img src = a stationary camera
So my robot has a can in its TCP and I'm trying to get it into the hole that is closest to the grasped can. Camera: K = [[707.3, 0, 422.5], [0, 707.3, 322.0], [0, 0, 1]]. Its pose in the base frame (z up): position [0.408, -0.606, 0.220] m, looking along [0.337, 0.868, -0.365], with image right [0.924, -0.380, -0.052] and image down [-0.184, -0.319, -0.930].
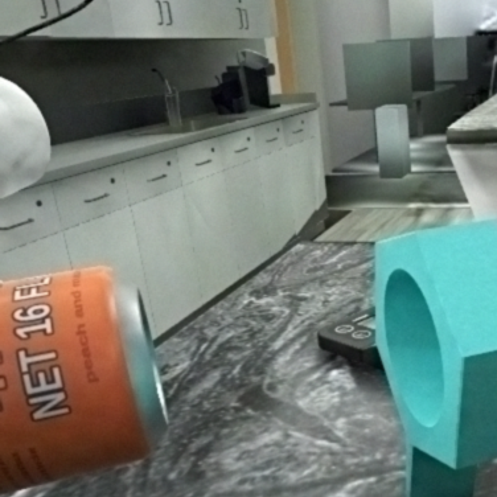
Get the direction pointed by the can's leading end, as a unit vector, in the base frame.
[1.00, -0.01, 0.03]

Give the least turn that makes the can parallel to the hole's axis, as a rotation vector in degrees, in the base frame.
[0, 1, 1]

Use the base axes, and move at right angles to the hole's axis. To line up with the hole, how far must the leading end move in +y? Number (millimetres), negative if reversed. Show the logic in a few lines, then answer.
Move down in the image ≈ 16.0 mm, along [0.00, -0.39, -0.92]
Move away from the camera ≈ 21.6 mm, along [0.00, 0.92, -0.39]
y: 16.0 × -0.39 + 21.6 × 0.92 = 13.6 mm
Answer: 13.6

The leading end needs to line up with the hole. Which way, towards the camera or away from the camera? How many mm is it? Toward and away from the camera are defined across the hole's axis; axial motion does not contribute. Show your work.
Leading end at [153, 356], hole at [411, 348]
Gap along the axis ≈ 98.8 mm
Pushed straight in, it lands at [420, 305]
Its miss has a component of 17.4 px towards the camera
Scale that way ≈ 0.81 px/mm
Offset = 17.4 / 0.81 = 21.5 mm
Answer: 21.5 mm away

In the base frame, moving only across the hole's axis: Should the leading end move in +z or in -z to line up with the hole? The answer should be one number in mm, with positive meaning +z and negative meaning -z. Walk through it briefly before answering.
Move down in the image ≈ 16.0 mm, along [0.00, -0.39, -0.92]
Move away from the camera ≈ 21.6 mm, along [0.00, 0.92, -0.39]
z: 16.0 × -0.92 + 21.6 × -0.39 = -23.1 mm
Answer: -23.1

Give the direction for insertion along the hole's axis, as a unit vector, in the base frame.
[1.00, 0.00, 0.00]

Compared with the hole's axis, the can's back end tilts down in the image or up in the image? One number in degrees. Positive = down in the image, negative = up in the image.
1

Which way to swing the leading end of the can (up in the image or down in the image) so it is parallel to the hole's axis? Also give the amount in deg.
1° down

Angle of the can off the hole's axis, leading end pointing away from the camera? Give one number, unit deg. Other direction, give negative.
-1

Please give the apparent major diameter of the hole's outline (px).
161

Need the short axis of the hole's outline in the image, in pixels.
51

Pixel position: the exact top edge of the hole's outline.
[395, 269]

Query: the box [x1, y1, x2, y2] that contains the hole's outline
[384, 268, 443, 426]

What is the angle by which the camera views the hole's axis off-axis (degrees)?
72

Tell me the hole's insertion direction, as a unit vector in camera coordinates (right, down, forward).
[0.92, -0.18, 0.34]

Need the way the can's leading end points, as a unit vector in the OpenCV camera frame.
[0.93, -0.20, 0.32]

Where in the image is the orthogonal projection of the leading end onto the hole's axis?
[163, 400]
